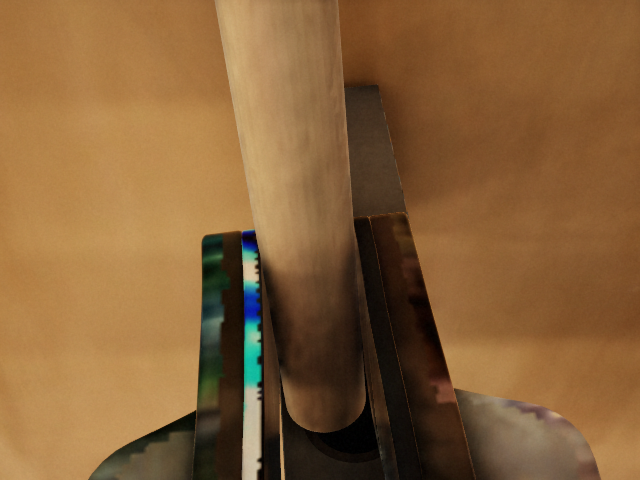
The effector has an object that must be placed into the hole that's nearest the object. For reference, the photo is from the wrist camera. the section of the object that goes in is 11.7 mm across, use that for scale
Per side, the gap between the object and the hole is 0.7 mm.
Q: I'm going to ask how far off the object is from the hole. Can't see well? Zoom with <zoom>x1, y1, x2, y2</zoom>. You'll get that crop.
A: <zoom>160, 170, 470, 480</zoom>
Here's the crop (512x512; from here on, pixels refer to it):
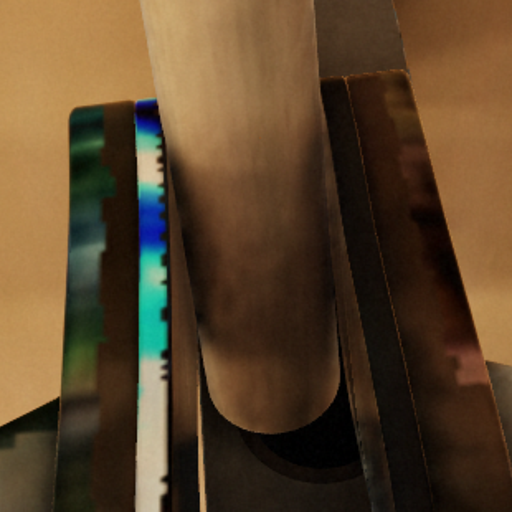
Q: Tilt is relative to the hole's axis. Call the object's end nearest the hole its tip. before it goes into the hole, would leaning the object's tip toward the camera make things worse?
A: yes
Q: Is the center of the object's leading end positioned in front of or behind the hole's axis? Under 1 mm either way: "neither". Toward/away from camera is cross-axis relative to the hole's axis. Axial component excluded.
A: Behind
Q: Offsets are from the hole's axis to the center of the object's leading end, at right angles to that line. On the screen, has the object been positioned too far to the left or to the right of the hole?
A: It has been positioned too far to the left.
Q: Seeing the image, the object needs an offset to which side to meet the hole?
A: The right
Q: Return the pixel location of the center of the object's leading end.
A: (274, 383)
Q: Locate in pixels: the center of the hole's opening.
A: (322, 399)
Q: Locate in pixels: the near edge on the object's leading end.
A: (279, 437)
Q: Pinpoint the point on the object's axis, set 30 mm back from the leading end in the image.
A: (241, 117)
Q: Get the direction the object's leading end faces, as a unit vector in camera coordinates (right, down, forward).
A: [0.08, 0.78, 0.62]
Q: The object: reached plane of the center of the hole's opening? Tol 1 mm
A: Yes
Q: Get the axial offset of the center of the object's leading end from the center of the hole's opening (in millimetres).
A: 0.9 mm
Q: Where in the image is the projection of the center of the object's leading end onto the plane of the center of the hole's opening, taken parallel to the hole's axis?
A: (275, 388)
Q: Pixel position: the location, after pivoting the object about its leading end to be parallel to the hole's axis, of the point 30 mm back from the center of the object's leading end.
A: (245, 165)
